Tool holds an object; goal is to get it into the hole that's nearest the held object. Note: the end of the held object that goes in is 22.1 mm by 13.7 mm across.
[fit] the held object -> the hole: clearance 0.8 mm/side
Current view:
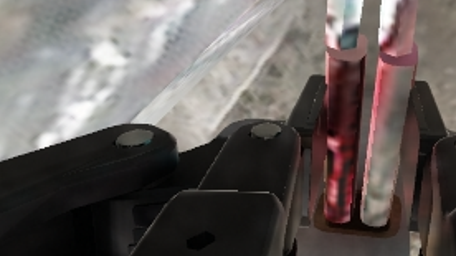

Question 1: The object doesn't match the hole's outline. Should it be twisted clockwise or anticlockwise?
clockwise
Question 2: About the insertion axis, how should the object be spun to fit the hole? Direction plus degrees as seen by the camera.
CW 4.4°
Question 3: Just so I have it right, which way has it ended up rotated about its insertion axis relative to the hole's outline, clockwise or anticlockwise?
Anticlockwise
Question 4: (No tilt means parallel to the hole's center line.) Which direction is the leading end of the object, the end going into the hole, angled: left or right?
left
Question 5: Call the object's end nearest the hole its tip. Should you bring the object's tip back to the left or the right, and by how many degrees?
The right, 3.3°
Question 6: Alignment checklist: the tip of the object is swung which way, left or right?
left
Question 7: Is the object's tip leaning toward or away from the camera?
It's leaning away from the camera.
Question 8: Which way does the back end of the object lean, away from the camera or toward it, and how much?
Toward the camera, 5.4 degrees.
